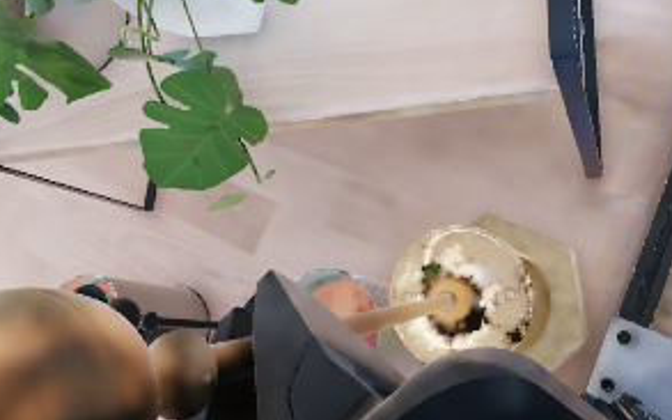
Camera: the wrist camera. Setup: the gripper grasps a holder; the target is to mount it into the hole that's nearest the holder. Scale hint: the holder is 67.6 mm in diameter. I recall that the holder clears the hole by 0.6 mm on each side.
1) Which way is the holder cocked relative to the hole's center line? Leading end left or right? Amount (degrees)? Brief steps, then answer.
Leading end at (460, 297)
50 mm back along its center line: (436, 304)
If it were straight, that would be at (424, 285)
The difference has a component of 11.3 px right
At about 2.44 px/mm, that's 11.3 / 2.44 = 4.6 mm
Its back end leans asin(4.6 / 50) = 5° that way, so its leading end points left
Final answer: 5 degrees left

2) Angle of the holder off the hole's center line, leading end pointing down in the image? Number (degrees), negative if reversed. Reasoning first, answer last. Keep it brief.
Leading end at (460, 297)
50 mm back along its center line: (436, 304)
If it were straight, that would be at (424, 285)
The difference has a component of 18.6 px down in the image
At about 2.62 px/mm, that's 18.6 / 2.62 = 7.1 mm
Its back end leans asin(7.1 / 50) = 8° that way, so its leading end points up in the image
Final answer: -8

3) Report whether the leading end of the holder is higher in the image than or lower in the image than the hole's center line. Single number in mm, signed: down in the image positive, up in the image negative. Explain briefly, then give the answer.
Leading end at (460, 297), hole at (494, 301)
Gap along the axis ≈ 87.6 mm
Pushed straight in, it lands at (500, 310)
Its miss has a component of 9.4 px down in the image
Scale that way ≈ 1.66 px/mm
Offset = 9.4 / 1.66 = 5.7 mm
Final answer: 5.7
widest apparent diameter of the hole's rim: 113 px
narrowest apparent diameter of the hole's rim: 108 px
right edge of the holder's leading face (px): (532, 295)
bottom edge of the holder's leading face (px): (463, 372)
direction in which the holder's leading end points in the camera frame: [0.22, 0.15, 0.96]
